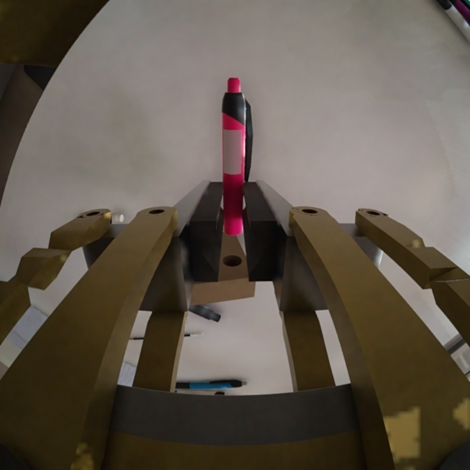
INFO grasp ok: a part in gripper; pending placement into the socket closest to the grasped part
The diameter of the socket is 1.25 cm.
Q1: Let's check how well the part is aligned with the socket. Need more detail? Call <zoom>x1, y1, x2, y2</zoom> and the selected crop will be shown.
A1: <zoom>160, 140, 310, 290</zoom>
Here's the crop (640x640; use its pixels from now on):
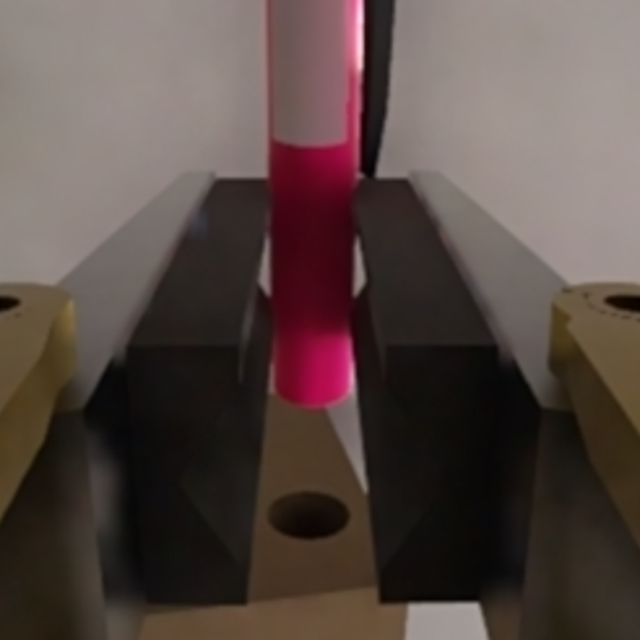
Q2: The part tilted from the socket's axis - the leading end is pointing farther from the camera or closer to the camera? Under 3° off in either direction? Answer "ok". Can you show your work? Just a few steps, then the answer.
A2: If it were straight, the part would be seen about 62° from end-on
It's seen about 55° from end-on
Its back end leans 62 - 55 = 7° closer to the camera, so its leading end points farther from the camera
Answer: Farther
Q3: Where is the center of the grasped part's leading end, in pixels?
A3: (312, 383)
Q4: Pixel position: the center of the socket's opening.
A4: (308, 514)
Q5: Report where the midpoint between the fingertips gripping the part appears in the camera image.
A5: (311, 256)
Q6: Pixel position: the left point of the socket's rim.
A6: (266, 513)
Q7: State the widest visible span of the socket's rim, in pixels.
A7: 84 px
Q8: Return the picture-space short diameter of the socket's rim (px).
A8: 48 px
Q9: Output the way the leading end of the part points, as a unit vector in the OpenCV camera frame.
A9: [-0.01, 0.81, 0.59]
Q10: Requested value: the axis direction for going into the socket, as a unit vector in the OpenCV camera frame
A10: [-0.02, 0.87, 0.49]
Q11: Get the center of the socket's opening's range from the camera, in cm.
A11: 15.3 cm
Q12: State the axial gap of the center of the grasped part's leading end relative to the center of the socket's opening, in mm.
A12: 22.3 mm
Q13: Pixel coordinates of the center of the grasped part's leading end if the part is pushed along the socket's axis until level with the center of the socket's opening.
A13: (309, 516)
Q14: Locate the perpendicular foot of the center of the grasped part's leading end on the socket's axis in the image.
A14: (310, 382)
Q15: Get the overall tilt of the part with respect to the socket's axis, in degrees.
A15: 7°
